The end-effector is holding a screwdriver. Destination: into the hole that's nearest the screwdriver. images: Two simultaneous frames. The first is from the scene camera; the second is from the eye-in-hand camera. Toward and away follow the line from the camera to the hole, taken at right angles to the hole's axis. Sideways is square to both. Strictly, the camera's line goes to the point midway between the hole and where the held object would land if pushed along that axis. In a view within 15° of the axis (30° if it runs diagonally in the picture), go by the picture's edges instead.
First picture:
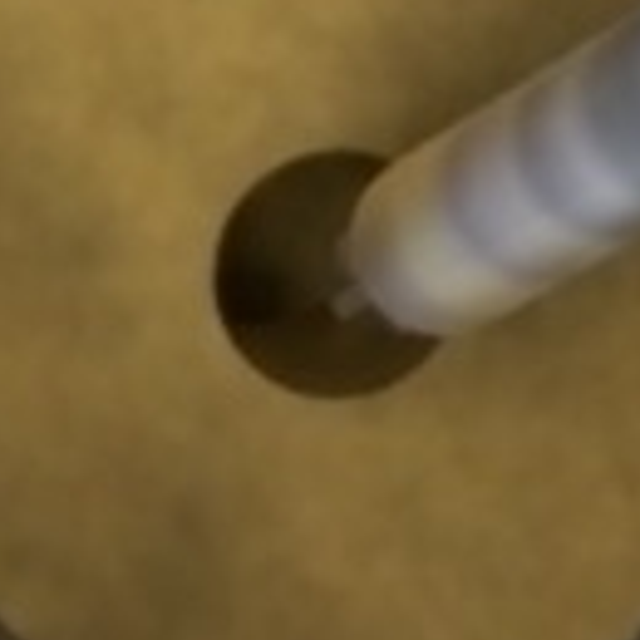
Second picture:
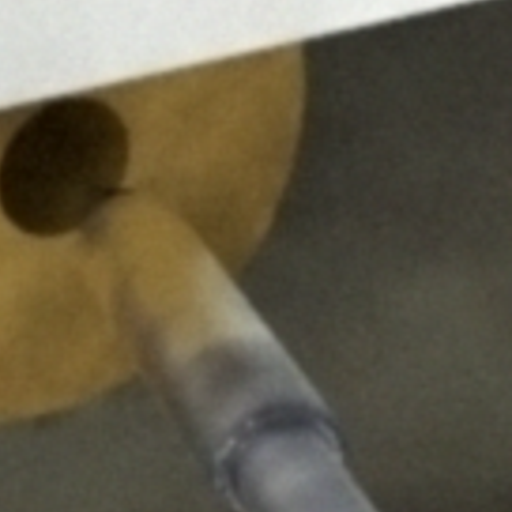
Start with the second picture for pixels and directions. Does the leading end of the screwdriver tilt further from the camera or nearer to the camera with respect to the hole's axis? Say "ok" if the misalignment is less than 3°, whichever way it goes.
further
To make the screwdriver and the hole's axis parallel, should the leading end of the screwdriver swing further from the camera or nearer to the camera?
nearer
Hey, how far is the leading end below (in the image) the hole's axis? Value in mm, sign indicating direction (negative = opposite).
0.0
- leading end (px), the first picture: (350, 297)
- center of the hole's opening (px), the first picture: (337, 274)
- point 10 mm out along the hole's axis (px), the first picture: (369, 301)
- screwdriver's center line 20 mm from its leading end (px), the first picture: (478, 222)
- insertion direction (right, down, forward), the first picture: [-0.17, -0.14, 0.97]
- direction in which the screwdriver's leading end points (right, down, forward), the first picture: [-0.34, 0.20, 0.92]
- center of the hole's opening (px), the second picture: (64, 167)
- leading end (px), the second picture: (101, 199)
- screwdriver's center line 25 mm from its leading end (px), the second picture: (164, 292)
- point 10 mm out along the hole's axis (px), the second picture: (121, 216)
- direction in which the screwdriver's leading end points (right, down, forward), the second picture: [-0.31, -0.41, 0.86]
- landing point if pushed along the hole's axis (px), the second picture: (66, 170)
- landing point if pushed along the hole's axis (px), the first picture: (331, 280)
